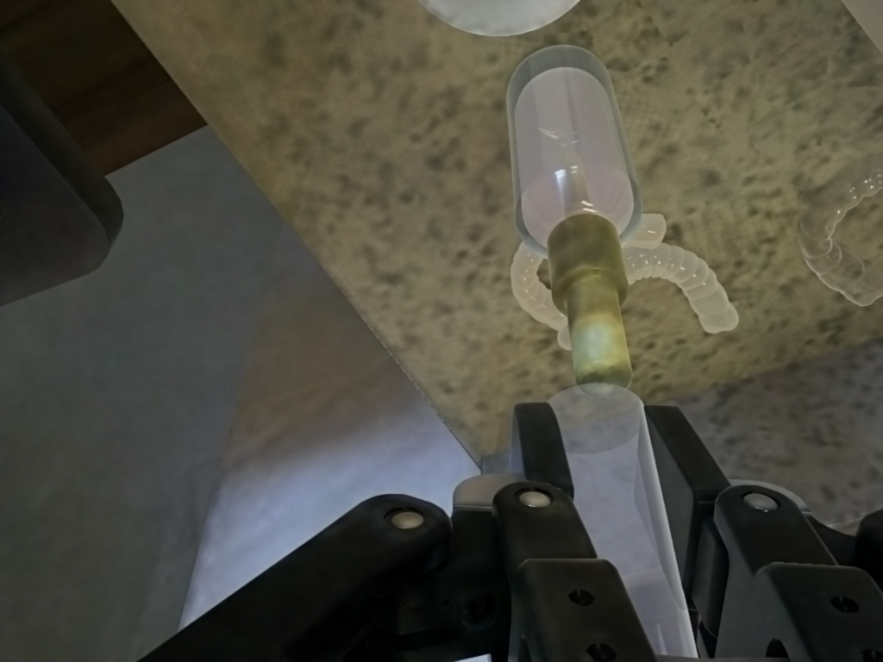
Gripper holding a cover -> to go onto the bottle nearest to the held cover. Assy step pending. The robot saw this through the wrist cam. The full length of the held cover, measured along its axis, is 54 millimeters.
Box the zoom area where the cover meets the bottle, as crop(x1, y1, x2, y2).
crop(400, 190, 790, 580)
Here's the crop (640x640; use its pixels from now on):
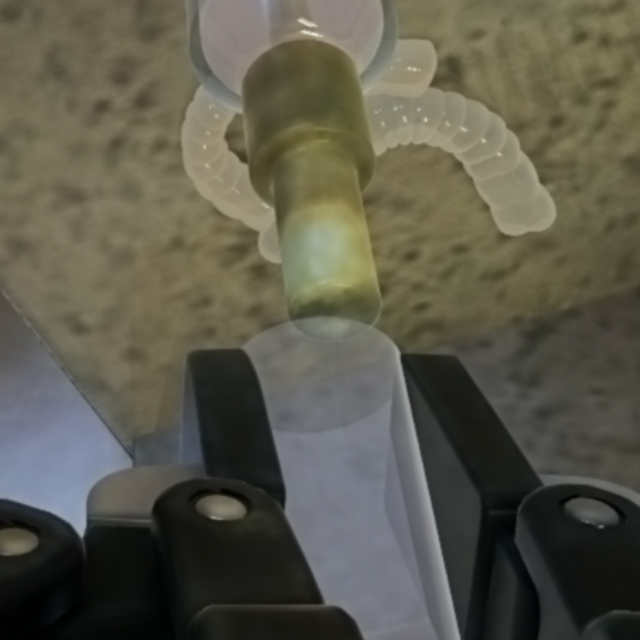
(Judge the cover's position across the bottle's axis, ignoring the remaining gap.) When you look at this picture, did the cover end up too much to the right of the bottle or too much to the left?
left
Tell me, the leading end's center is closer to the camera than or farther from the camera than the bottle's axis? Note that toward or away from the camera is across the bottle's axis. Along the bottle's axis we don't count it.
Closer
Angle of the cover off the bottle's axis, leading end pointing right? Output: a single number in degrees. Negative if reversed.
-1
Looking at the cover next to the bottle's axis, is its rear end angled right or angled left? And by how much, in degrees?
1° right
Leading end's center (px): (313, 377)
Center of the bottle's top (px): (335, 315)
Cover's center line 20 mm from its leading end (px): (336, 513)
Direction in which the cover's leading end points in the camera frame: [0.01, -0.67, 0.74]
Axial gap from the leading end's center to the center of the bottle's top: 14.7 mm
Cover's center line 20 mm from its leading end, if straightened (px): (331, 515)
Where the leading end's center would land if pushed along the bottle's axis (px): (302, 289)
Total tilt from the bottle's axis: 2°
